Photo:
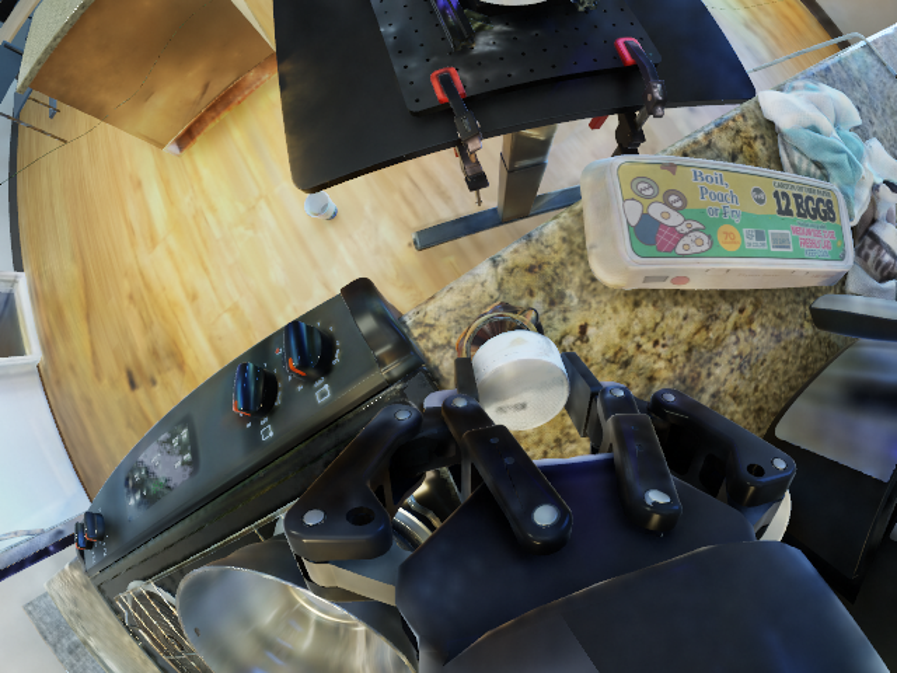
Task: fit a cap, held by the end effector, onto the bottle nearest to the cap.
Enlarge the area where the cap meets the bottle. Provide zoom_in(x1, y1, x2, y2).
zoom_in(430, 280, 580, 430)
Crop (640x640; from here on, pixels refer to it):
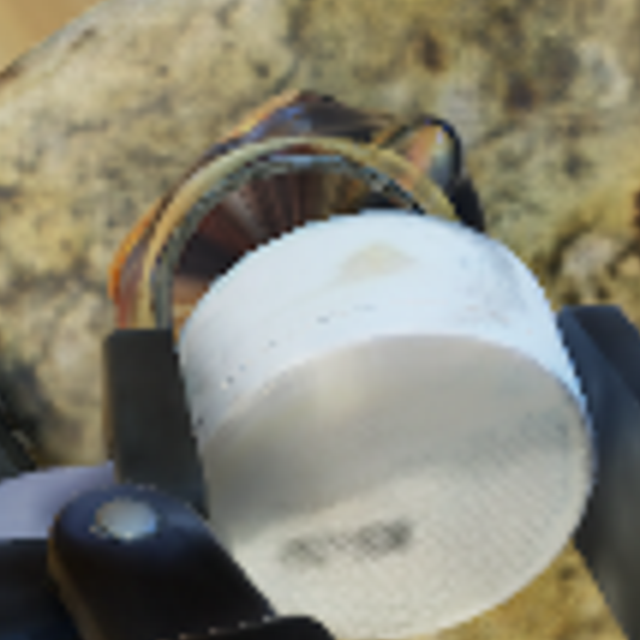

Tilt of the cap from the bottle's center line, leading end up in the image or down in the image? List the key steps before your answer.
Leading end at [364, 379]
10 mm back along its center line: [381, 440]
If it were straight, that would be at [371, 392]
The difference has a component of 50.7 px down in the image
At about 10.1 px/mm, that's 50.7 / 10.1 = 5.0 mm
Its back end leans asin(5.0 / 10) = 30° that way, so its leading end points up in the image
=> Up

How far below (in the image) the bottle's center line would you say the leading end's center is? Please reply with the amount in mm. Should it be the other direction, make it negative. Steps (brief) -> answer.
Leading end at [364, 379], bottle at [309, 313]
Gap along the axis ≈ 11.0 mm
Pushed straight on, it lands at [358, 367]
Its miss has a component of 53.7 px down in the image
Scale that way ≈ 9.07 px/mm
Offset = 53.7 / 9.07 = 5.9 mm
=> 5.9

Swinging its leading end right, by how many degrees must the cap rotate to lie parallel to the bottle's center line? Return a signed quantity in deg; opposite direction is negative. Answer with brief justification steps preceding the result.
Leading end at [364, 379]
10 mm back along its center line: [381, 440]
If it were straight, that would be at [371, 392]
The difference has a component of 11.4 px right
At about 10.14 px/mm, that's 11.4 / 10.14 = 1.1 mm
Its back end leans asin(1.1 / 10) = 6° that way, so its leading end points left
=> 6
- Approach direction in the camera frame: [0.10, -0.04, 0.99]
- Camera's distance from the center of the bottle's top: 18.3 cm
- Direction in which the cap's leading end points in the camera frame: [-0.02, -0.54, 0.84]
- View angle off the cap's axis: 39°
